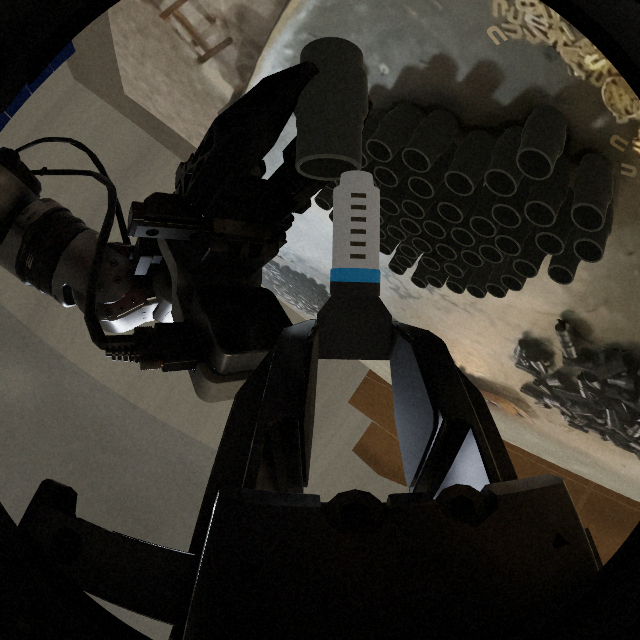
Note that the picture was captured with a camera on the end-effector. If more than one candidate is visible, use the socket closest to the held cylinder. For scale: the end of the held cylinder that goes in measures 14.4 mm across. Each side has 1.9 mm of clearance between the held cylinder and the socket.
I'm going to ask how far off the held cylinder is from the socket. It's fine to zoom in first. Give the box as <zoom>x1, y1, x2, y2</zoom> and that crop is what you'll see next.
<zoom>250, 140, 460, 350</zoom>
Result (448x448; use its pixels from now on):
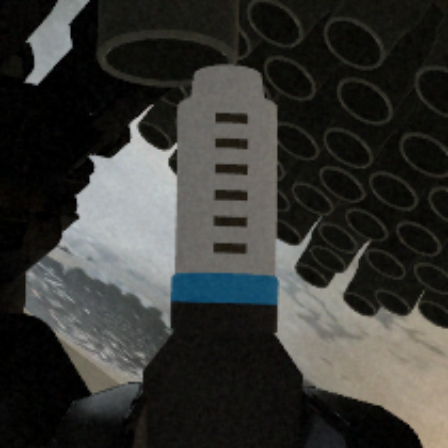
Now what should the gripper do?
Swing the held cylinder's back end 4 degrees nearer to the camera, pivoting on its leading end. Shift the held cylinder 9.1 mm to the left. Then guide it straight in.
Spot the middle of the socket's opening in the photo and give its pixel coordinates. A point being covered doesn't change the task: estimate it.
[166, 63]
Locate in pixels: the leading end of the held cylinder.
[227, 75]
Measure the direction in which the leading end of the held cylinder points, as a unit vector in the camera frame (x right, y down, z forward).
[0.02, -0.99, -0.12]
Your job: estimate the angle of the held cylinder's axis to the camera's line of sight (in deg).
71 degrees
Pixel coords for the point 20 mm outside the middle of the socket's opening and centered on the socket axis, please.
[162, 190]
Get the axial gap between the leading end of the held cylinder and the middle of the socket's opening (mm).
1.8 mm
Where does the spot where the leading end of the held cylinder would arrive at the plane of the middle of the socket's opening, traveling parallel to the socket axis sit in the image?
[227, 64]
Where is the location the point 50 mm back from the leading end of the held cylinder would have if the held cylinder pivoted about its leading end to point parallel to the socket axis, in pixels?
[219, 415]
